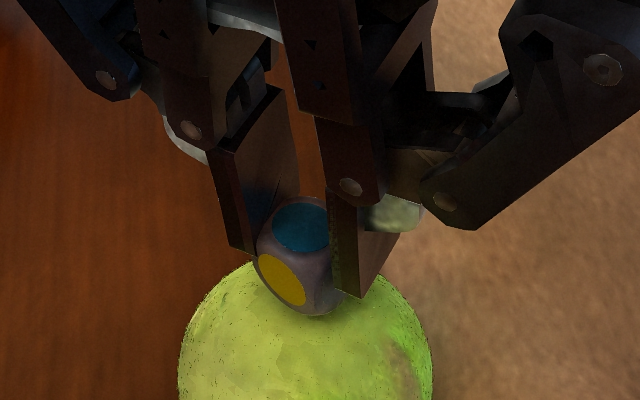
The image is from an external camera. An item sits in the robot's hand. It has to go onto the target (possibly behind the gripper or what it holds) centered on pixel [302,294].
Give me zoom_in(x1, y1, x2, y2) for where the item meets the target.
zoom_in(220, 190, 390, 360)
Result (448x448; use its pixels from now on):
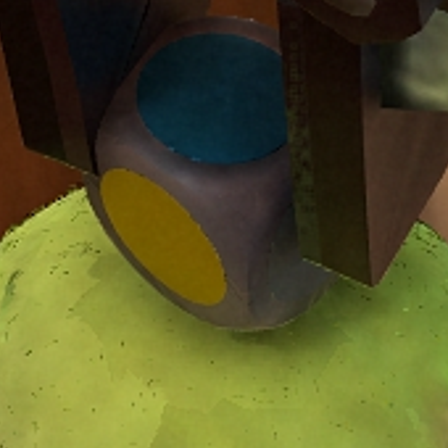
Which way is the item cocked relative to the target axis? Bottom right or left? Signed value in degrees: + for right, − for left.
0
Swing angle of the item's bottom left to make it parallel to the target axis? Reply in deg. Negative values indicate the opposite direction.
0
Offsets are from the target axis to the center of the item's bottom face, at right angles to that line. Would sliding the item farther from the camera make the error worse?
Yes
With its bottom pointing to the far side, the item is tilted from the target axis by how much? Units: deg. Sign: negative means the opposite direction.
+1
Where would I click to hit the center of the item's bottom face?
(242, 241)
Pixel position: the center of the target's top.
(218, 275)
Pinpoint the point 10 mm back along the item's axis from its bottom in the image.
(238, 169)
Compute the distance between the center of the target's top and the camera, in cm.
25.6 cm
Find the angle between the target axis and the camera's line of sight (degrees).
39°
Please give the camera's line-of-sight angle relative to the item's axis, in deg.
39°
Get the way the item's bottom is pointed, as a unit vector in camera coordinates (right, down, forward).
[0.03, 0.68, 0.73]
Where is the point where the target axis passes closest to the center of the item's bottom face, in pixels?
(217, 268)
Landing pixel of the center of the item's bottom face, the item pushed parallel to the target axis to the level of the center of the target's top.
(242, 249)
